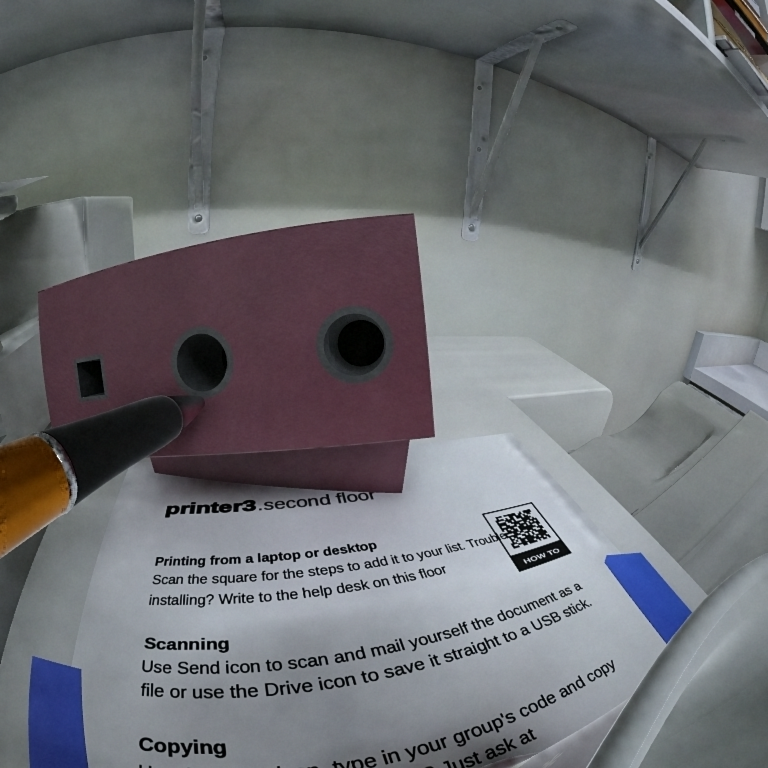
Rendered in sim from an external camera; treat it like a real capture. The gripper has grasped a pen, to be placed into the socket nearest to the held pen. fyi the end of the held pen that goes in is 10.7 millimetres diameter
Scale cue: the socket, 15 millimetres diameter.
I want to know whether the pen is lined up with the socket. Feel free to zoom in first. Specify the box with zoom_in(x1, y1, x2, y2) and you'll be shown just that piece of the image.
zoom_in(50, 310, 280, 540)
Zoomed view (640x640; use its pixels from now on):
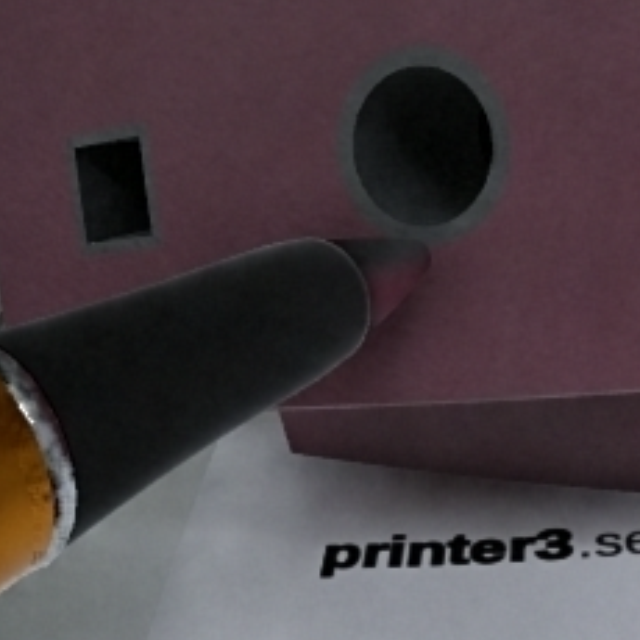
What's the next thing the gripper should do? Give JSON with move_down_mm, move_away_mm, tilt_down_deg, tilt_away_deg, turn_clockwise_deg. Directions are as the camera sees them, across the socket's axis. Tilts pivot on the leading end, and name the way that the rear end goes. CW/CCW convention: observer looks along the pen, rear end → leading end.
{"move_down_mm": -9.9, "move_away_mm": -3.1, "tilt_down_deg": -1, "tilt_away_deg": 0, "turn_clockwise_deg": 0}
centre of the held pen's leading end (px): [415, 257]
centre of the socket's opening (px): [420, 146]
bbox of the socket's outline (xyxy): [352, 65, 492, 226]
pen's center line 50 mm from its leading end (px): [49, 426]
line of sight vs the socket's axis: 26 deg
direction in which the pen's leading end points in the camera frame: [-0.02, -0.14, 0.99]
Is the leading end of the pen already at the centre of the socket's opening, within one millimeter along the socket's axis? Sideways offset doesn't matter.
yes
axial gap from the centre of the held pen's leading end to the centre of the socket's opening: 0.6 mm
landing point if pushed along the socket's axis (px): [418, 256]
